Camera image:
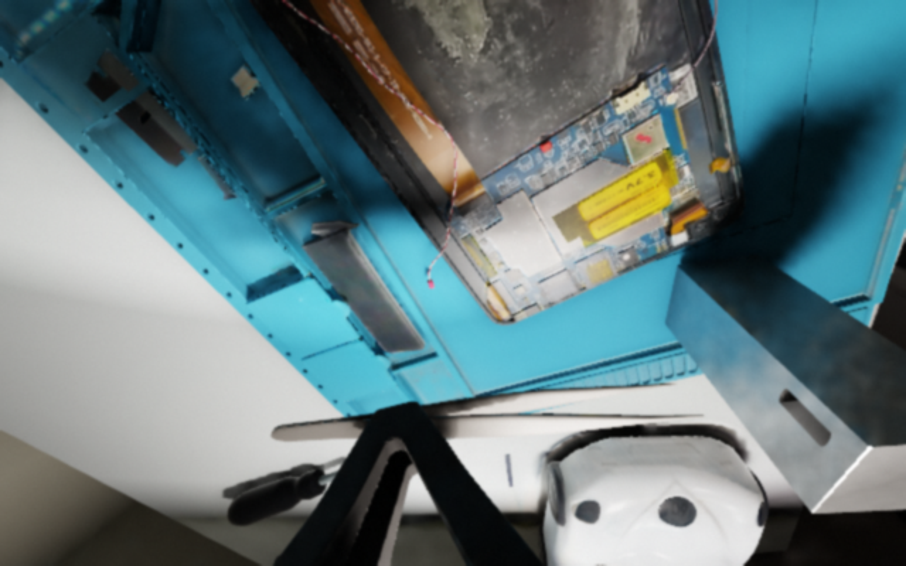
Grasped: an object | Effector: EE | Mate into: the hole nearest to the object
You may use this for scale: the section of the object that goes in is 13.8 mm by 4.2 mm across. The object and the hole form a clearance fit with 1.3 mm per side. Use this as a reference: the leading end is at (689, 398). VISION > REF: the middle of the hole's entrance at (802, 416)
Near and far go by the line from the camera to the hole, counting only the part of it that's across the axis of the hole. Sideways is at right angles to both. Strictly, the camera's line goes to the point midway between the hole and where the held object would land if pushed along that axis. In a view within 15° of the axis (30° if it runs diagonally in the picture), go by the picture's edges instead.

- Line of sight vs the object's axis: 64°
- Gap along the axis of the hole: 32.2 mm
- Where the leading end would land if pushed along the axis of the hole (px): (807, 388)
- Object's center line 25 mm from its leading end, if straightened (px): (604, 406)
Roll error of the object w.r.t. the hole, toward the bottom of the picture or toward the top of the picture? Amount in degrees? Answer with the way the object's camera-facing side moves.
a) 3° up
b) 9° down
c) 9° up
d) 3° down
c
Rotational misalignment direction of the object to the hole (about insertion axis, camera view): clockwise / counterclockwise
counterclockwise
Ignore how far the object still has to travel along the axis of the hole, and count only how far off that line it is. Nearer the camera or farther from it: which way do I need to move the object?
Farther from it.
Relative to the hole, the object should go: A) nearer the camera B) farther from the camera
B
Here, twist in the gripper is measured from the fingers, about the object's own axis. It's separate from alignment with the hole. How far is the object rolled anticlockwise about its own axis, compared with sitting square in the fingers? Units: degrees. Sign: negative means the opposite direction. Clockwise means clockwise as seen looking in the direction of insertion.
6
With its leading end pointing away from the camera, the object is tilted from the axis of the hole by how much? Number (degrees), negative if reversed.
2
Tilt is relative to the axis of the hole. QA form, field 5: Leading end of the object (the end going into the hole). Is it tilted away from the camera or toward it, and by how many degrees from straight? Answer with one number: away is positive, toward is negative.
2°
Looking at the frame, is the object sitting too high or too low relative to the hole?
Too high
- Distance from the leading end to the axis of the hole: 9.8 mm
